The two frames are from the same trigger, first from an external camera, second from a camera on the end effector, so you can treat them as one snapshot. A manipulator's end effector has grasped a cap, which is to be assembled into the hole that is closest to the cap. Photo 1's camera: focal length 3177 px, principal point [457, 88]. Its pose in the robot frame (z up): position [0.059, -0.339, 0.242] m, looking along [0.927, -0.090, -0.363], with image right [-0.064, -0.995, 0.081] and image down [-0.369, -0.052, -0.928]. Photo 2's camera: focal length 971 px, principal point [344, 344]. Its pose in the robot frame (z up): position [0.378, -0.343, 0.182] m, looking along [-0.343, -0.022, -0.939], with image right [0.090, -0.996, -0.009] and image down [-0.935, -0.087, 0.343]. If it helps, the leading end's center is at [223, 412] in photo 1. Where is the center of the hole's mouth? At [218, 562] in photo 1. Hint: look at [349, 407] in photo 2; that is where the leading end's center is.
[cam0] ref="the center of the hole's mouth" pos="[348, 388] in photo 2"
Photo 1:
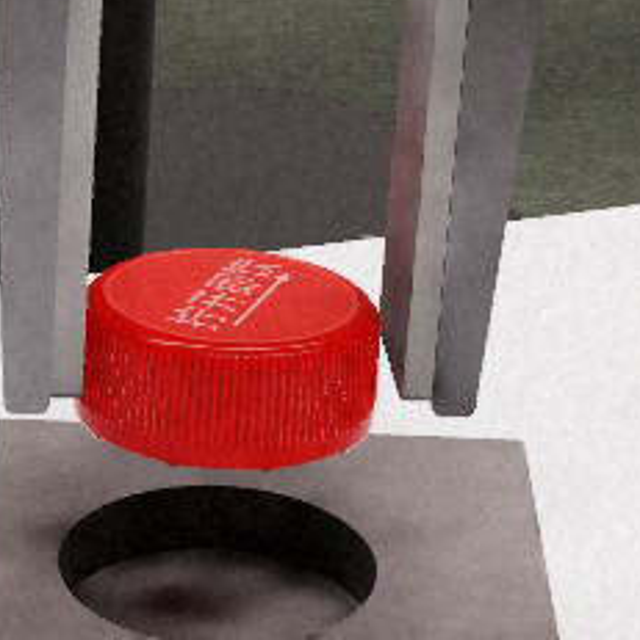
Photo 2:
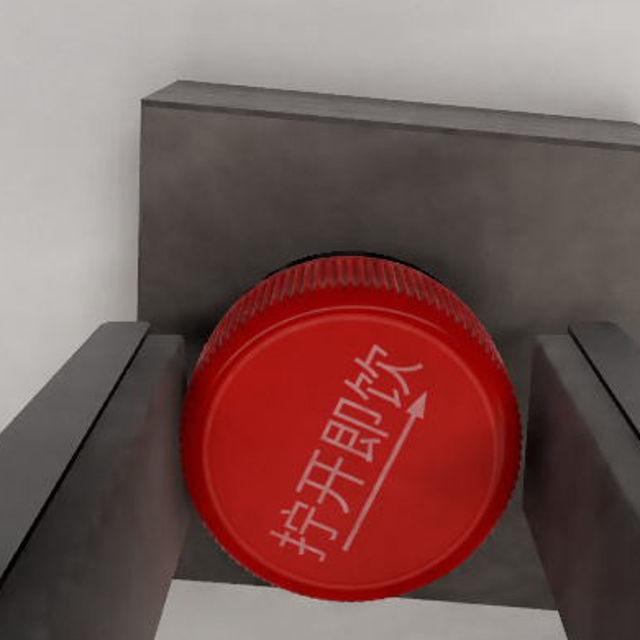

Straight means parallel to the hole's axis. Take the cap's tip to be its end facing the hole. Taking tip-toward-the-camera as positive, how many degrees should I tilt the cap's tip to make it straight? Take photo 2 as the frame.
4.0 degrees
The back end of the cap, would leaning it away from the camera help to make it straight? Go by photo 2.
Yes
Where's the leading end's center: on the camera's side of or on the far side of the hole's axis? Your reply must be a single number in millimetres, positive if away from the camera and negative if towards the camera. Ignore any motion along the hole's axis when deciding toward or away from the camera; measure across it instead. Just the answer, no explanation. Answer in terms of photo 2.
-4.2
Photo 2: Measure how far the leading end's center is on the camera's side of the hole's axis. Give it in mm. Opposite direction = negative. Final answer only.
+4.2
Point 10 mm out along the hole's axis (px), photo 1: [223, 473]
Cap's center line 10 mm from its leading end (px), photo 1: [230, 318]
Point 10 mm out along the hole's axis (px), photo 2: [348, 426]
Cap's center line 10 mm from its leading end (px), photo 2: [350, 446]
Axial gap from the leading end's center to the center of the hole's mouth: 14.6 mm
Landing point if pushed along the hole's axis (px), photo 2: [349, 353]
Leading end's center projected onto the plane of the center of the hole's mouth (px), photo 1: [215, 541]
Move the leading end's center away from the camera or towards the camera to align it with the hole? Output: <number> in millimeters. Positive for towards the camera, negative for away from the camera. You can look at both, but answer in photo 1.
+4.1
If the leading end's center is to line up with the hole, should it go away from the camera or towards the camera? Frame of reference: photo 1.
Towards
